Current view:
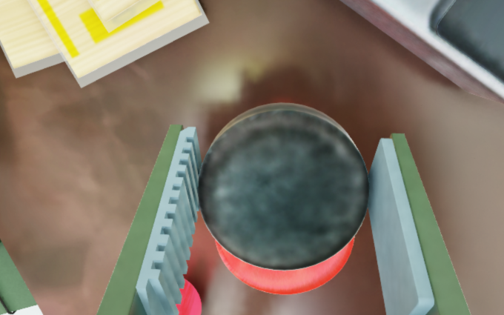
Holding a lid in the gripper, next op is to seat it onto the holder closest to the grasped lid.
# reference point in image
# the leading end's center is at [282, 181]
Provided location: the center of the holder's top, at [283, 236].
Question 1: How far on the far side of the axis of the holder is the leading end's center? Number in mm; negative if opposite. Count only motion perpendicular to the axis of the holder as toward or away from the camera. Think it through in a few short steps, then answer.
Leading end at [282, 181], holder at [283, 236]
Gap along the axis ≈ 5.1 mm
Pushed straight on, it lands at [282, 176]
Its miss has a component of 60.1 px to the near side
Scale that way ≈ 2.59 px/mm
Offset = 60.1 / 2.59 = 23.2 mm
Answer: -23.2
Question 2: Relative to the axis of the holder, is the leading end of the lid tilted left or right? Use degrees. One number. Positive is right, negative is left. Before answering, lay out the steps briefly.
Leading end at [282, 181]
10 mm back along its center line: [282, 193]
If it were straight, that would be at [282, 194]
The difference has a component of 0.3 px right
At about 3.3 px/mm, that's 0.3 / 3.3 = 0.1 mm
Its back end leans asin(0.1 / 10) = 1° that way, so its leading end points left
Answer: -1
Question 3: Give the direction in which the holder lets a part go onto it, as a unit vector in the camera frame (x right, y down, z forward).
[0.04, -0.29, 0.95]
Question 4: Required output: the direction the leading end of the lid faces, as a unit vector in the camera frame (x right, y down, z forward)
[0.04, -0.28, 0.96]
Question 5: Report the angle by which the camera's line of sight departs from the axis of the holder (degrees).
30°
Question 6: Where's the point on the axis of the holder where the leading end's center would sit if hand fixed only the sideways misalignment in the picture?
[283, 243]
